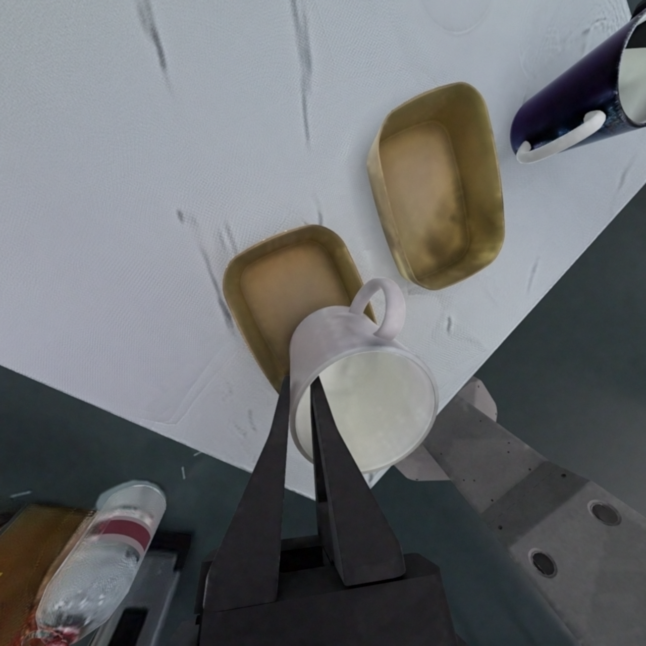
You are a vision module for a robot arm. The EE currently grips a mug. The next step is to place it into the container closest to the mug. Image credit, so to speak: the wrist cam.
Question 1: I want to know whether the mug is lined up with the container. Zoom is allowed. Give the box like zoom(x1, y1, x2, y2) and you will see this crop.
zoom(110, 160, 470, 520)
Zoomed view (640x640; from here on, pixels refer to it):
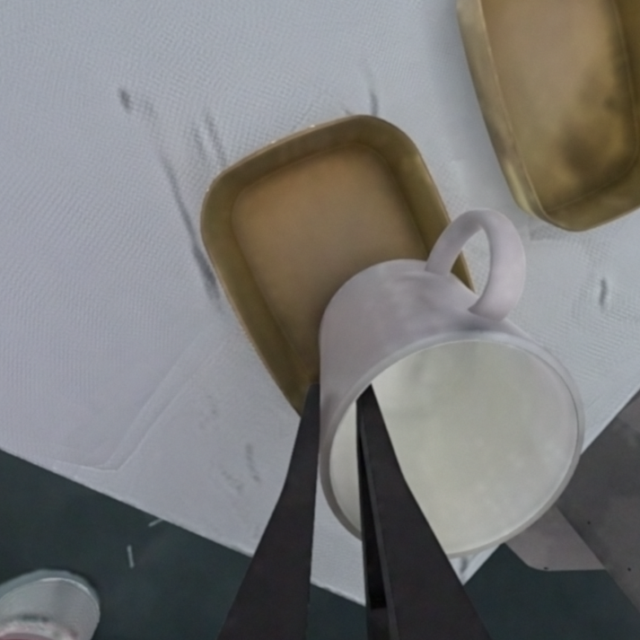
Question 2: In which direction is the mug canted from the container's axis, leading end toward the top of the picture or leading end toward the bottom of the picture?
up
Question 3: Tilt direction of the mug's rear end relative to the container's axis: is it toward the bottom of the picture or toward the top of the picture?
down
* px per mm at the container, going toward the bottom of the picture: 1.8
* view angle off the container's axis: 18°
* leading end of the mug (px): (401, 338)
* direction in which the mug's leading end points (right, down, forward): [-0.15, -0.30, 0.94]
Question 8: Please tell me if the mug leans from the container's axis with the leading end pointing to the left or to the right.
right
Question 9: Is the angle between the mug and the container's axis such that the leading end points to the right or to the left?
right
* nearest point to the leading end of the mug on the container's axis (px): (363, 304)
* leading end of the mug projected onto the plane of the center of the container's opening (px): (396, 332)
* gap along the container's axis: 9.5 mm
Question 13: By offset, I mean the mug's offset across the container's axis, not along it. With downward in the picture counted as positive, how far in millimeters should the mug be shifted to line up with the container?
-20.2 mm
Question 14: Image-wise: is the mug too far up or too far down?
Too far down
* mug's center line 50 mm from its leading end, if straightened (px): (432, 384)
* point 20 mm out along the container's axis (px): (367, 310)
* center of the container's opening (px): (360, 298)
